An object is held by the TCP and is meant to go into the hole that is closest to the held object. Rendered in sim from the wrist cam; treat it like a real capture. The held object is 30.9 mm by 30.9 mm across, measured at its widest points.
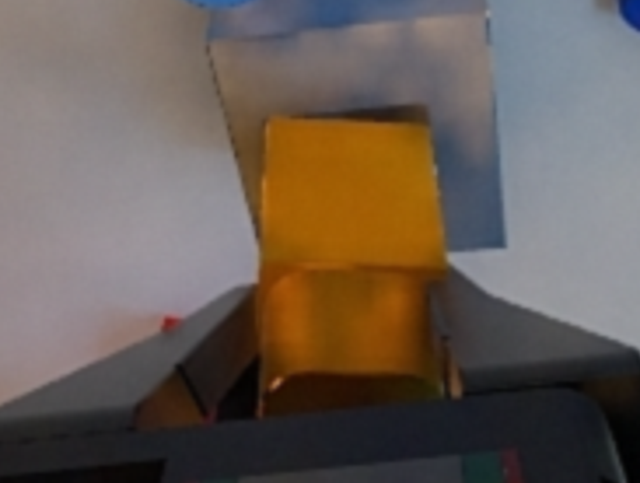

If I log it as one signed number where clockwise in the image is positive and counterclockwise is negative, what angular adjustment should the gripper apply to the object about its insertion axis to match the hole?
-13°
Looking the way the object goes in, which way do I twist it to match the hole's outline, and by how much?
Counterclockwise, 13°
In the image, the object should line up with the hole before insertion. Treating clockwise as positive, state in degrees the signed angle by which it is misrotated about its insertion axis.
+13°
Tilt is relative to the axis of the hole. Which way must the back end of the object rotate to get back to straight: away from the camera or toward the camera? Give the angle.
Away from the camera, 2°
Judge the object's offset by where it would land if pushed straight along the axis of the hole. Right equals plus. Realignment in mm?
2.4 mm
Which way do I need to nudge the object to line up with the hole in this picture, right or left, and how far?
Right, 2.4 mm
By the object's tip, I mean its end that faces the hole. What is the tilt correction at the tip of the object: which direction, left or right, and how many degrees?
Right, 2°
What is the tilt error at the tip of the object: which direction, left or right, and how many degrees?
Left, 2°
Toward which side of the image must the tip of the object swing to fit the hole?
Right
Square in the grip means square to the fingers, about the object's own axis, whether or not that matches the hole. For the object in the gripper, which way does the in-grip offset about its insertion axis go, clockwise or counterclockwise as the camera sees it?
clockwise
